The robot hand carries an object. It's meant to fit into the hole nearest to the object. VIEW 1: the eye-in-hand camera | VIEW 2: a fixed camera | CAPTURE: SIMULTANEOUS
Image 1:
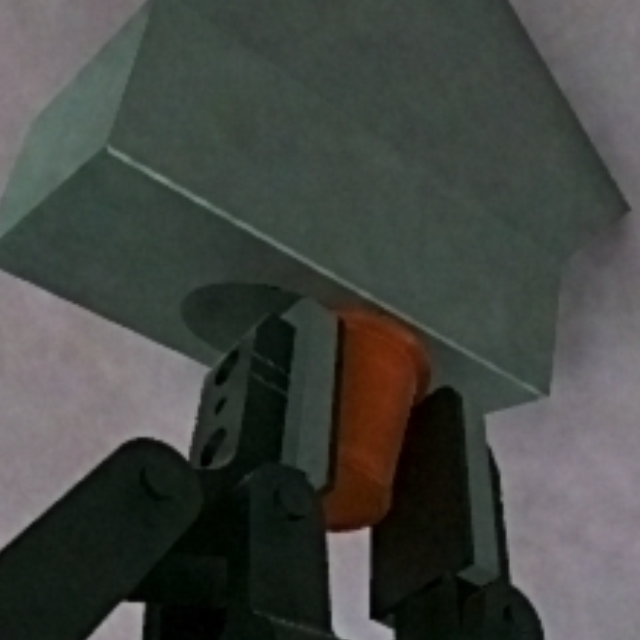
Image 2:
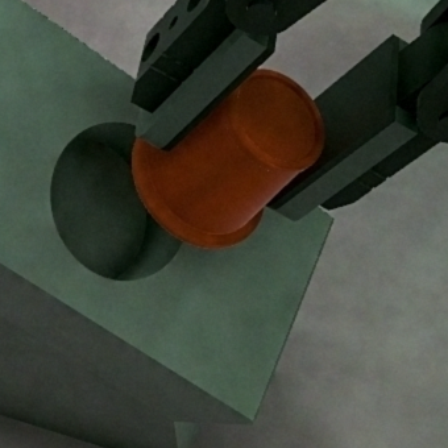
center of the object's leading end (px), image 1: (344, 364)
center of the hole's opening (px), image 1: (268, 329)
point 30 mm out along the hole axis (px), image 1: (232, 481)
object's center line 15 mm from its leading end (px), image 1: (334, 430)
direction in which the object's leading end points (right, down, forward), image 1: [0.11, -0.76, 0.64]
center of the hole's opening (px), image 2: (121, 200)
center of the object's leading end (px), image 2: (196, 180)
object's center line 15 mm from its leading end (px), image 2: (237, 149)
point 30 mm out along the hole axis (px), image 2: (205, 178)
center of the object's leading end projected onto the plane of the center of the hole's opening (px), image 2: (181, 184)
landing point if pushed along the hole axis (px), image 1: (349, 338)

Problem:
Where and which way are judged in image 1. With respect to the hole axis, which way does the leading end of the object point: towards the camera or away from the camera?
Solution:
away

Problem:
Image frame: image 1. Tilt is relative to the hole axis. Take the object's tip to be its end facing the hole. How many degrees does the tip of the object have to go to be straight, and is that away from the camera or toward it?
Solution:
15°, toward the camera

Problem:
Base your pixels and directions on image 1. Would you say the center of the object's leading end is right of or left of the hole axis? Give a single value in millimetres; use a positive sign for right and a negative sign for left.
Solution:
14.9

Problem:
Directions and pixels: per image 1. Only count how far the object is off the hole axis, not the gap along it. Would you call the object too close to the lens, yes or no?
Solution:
Yes

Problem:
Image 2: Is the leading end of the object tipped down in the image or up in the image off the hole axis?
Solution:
down

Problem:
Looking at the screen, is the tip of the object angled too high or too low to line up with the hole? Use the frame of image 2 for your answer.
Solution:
Too low

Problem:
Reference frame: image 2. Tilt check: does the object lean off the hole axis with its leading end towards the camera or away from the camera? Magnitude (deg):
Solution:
4° towards

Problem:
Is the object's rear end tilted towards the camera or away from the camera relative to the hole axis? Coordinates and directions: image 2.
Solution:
away
